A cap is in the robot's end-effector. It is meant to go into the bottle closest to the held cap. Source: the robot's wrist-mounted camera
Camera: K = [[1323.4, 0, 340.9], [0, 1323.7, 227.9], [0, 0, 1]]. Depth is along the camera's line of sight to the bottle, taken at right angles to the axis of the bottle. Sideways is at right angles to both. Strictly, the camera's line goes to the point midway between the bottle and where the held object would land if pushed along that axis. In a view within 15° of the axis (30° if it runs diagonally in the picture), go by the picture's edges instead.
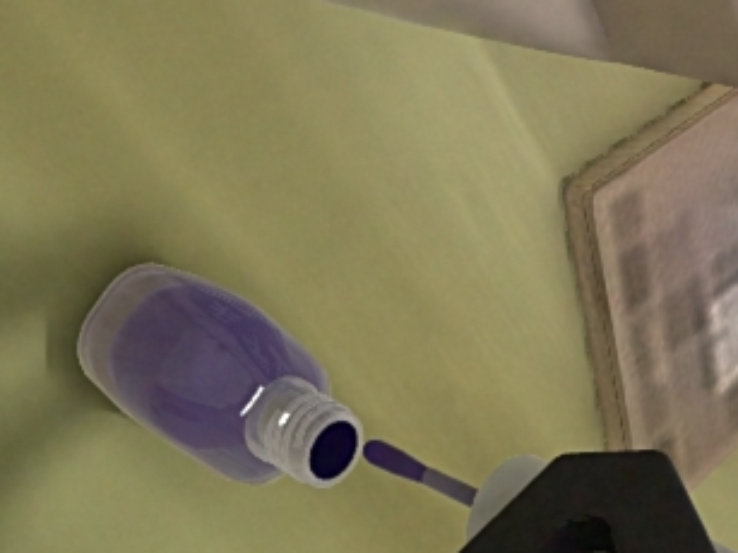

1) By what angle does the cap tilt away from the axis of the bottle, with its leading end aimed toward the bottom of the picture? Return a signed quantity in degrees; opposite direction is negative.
3.9
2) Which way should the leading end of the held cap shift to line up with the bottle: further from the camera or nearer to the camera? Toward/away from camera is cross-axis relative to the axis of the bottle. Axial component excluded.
nearer
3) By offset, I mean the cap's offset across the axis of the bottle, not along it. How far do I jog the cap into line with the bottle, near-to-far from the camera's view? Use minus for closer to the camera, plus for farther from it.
-6.1 mm
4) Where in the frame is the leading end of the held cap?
(369, 449)
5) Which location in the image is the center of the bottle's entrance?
(334, 450)
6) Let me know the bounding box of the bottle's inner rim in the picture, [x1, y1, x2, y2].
[309, 421, 357, 479]
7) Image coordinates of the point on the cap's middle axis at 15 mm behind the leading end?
(441, 482)
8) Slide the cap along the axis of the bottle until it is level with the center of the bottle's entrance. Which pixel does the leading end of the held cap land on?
(368, 448)
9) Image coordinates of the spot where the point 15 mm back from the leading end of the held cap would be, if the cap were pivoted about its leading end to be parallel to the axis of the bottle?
(438, 489)
